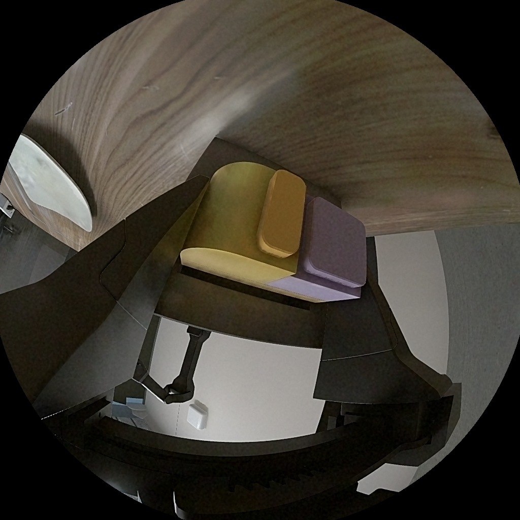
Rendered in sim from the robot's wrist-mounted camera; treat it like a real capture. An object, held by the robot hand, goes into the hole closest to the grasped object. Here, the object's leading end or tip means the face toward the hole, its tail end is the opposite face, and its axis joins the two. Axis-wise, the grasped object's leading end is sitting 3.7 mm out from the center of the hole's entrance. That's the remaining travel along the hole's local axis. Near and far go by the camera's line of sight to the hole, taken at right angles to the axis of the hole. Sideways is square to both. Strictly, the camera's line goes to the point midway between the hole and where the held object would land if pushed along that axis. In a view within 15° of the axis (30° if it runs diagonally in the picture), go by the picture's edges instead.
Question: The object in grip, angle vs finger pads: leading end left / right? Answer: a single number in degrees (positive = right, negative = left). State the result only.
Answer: 1
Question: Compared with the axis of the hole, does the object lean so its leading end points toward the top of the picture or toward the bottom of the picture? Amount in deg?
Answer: 1 degree up
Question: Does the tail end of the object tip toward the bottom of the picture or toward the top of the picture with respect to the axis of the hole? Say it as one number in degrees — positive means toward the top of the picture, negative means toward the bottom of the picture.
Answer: -1
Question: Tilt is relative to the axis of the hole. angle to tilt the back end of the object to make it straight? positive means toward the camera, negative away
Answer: -5°
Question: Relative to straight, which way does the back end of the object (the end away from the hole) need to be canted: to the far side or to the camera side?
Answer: Far side
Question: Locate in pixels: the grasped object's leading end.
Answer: (262,252)
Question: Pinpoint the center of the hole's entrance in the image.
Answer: (257,260)
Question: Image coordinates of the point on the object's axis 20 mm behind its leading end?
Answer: (284,237)
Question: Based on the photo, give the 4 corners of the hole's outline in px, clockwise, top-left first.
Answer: (202,206), (314,252), (309,310), (177,272)
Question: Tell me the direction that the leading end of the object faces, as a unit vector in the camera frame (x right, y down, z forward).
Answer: [-0.36, 0.24, 0.90]
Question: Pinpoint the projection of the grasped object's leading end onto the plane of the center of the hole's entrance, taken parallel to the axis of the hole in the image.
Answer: (259,255)
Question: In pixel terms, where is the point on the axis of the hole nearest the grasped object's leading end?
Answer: (261,258)
